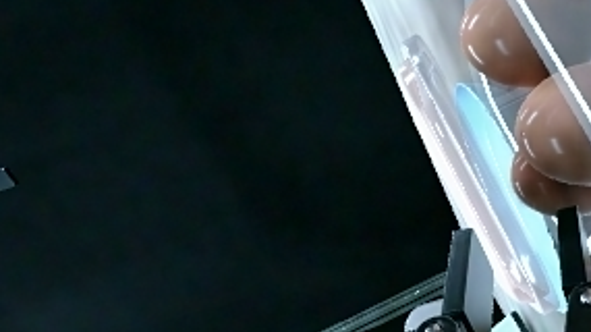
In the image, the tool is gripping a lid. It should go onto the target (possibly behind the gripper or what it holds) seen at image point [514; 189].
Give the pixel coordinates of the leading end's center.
(483, 181)
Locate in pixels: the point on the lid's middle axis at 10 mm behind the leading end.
(460, 193)
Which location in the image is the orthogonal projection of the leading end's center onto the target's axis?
(492, 199)
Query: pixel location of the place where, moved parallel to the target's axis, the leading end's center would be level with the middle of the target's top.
(506, 171)
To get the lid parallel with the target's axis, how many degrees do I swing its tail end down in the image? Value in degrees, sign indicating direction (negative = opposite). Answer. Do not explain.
-3
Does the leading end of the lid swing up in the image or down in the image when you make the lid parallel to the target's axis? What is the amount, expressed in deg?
down, 3°
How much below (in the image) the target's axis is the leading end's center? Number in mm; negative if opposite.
-8
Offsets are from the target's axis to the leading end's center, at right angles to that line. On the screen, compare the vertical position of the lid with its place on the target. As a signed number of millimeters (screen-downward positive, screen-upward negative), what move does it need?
+8 mm
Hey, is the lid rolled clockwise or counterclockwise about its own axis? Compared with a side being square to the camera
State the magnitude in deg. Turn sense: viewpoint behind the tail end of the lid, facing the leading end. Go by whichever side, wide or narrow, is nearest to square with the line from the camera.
counterclockwise, 6°
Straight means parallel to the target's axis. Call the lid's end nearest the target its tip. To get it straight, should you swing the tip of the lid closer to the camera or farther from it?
farther
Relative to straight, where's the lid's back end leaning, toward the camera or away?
It's leaning away from the camera.
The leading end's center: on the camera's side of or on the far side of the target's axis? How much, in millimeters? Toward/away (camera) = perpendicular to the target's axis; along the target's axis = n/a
Hard to tell from this view: probably between 8 mm to the camera's side and 11 mm to the far side. A closer look or another angle would help.
